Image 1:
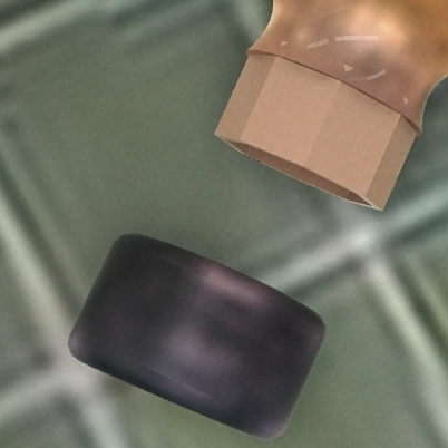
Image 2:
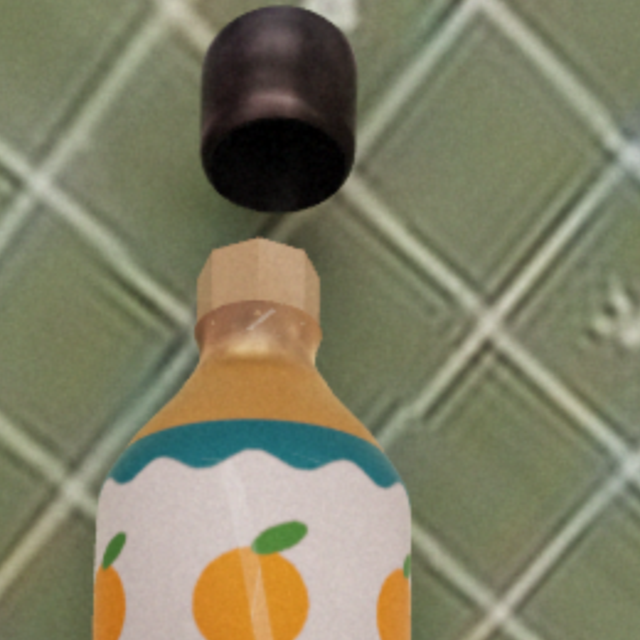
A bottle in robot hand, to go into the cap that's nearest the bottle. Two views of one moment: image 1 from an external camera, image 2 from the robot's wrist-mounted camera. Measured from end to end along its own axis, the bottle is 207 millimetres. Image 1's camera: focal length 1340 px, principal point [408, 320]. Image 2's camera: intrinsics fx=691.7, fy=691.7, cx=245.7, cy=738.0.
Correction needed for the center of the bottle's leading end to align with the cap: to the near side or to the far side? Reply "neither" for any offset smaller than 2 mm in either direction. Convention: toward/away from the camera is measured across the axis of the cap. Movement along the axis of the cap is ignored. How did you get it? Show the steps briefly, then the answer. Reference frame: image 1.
Image 1: leading end at [298, 173], cap at [225, 276]
Image 2: leading end at [258, 278], cap at [277, 170]
Let g be the gap along the axis, d the offset away from image 1's camera, and s the offset to the right in image 1
s ≈ 3.3 mm
In image 1 it looks 16.7 mm out along the axis: 1.0 g - 0.09 d = 16.7
In image 2 it looks 17.1 mm out along the axis: 0.85 g + 0.52 d - 0.01 s = 17.1
Solving: g = 17.1 mm, d = 4.9 mm
So: Near side
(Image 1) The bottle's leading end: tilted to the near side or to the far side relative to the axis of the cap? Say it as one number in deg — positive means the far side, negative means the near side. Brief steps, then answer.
Leading end at [298, 173]
10 mm back along its center line: [329, 106]
If it were straight, that would be at [328, 107]
The difference has a component of 1.6 px to the near side
At about 1.71 px/mm, that's 1.6 / 1.71 = 0.9 mm
Its back end leans asin(0.9 / 10) = 5° that way, so its leading end points to the far side
So: 5
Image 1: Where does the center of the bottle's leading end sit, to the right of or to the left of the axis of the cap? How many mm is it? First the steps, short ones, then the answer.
Leading end at [298, 173], cap at [225, 276]
Gap along the axis ≈ 17.2 mm
Pushed straight in, it lands at [246, 289]
Its miss has a component of 25.2 px right
Scale that way ≈ 7.66 px/mm
Offset = 25.2 / 7.66 = 3.3 mm
So: Right, 3.3 mm
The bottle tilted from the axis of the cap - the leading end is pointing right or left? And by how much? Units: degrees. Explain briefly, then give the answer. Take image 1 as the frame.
Leading end at [298, 173]
10 mm back along its center line: [329, 106]
If it were straight, that would be at [328, 107]
The difference has a component of 0.1 px right
At about 7.44 px/mm, that's 0.1 / 7.44 = 0.0 mm
Its back end leans asin(0.0 / 10) = 0° that way
So: 0°
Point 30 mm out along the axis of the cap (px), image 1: [318, 70]
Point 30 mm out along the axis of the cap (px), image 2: [273, 336]
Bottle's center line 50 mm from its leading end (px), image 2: [253, 527]
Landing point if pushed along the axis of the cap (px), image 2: [260, 185]
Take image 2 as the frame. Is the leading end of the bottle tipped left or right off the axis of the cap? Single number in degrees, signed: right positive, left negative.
0
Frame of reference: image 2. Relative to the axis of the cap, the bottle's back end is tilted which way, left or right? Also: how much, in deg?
0°
